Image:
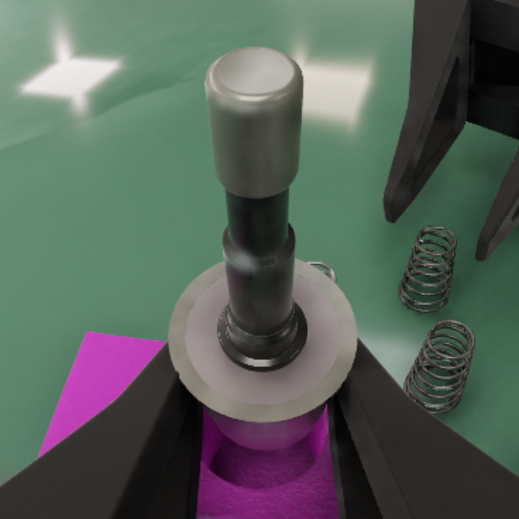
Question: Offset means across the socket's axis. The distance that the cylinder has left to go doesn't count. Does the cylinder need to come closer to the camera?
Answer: Yes.
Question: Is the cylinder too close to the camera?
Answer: No.
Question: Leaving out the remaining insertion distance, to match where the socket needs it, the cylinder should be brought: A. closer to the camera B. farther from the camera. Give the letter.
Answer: A
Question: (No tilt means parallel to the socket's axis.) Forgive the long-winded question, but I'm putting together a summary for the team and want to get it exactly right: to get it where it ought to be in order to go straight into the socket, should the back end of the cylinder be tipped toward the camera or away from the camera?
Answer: Away
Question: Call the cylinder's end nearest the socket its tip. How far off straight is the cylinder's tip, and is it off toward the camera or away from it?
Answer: 12°, away from the camera
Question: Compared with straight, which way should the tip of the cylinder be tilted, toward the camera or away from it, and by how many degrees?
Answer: Toward the camera, 12°
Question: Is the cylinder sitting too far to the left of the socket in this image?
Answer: No
